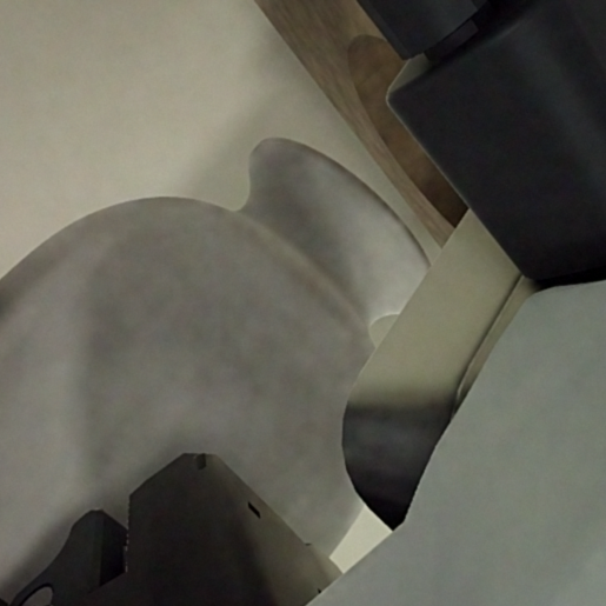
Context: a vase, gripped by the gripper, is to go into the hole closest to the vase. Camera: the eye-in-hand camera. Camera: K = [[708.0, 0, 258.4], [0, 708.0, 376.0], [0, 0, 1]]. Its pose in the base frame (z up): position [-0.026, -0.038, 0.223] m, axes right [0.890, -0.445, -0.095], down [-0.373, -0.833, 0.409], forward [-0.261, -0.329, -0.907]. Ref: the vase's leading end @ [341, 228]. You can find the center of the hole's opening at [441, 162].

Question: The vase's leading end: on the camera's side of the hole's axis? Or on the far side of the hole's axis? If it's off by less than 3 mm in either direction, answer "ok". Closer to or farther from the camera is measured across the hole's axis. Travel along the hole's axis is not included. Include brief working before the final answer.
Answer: Leading end at [341, 228], hole at [441, 162]
Gap along the axis ≈ 25.4 mm
Pushed straight in, it lands at [442, 142]
Its miss has a component of 12.8 px towards the camera
Scale that way ≈ 1.52 px/mm
Offset = 12.8 / 1.52 = 8.4 mm
=> Camera's side

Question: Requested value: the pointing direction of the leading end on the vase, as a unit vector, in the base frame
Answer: [0.82, 0.29, -0.49]

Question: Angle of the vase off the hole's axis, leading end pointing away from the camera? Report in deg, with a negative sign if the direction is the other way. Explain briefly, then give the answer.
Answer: If it were straight, the vase would be seen about 83° from end-on
It's seen about 69° from end-on
Its back end leans 83 - 69 = 14° towards the camera, so its leading end points away from the camera
=> 14

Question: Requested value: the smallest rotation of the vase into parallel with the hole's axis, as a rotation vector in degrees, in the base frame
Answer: [2, -15, -5]

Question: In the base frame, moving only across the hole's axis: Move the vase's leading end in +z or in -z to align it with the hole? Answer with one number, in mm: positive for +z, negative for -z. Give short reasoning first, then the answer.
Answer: Move down in the image ≈ 3.0 mm, along [0.28, -0.94, 0.18]
Move away from the camera ≈ 8.4 mm, along [-0.19, -0.24, -0.95]
z: 3.0 × 0.18 + 8.4 × -0.95 = -7.4 mm
=> -7.4
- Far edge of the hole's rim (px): [413, 184]
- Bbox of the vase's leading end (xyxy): [254, 137, 436, 307]
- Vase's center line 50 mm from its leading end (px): [174, 417]
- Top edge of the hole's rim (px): [348, 46]
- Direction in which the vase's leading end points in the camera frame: [0.65, -0.75, 0.13]
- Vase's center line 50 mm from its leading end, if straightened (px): [154, 388]
